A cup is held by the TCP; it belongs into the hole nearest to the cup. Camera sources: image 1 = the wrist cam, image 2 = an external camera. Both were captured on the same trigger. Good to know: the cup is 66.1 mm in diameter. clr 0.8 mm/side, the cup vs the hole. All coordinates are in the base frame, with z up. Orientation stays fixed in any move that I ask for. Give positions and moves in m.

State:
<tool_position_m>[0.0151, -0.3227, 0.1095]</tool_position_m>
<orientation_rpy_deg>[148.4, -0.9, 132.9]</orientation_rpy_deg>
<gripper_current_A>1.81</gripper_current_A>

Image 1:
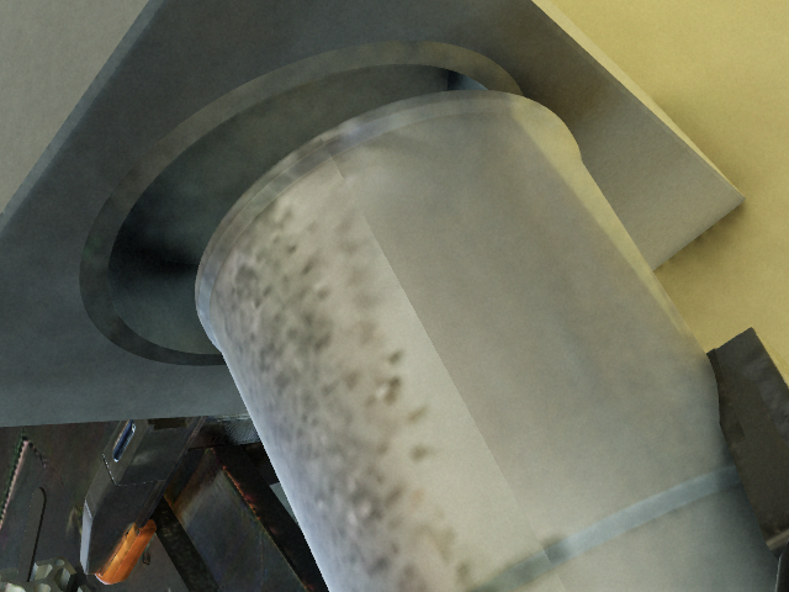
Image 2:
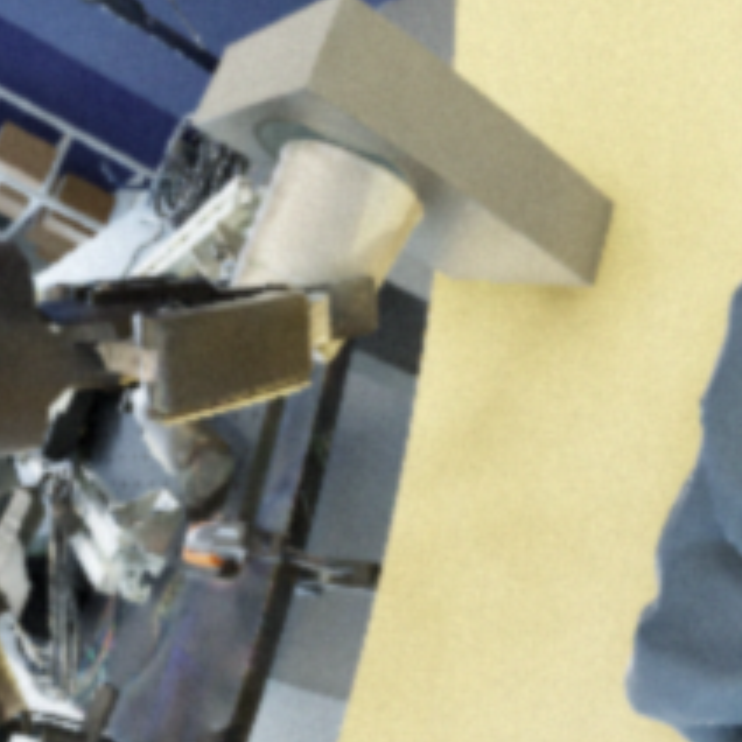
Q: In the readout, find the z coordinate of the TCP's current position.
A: 0.1095
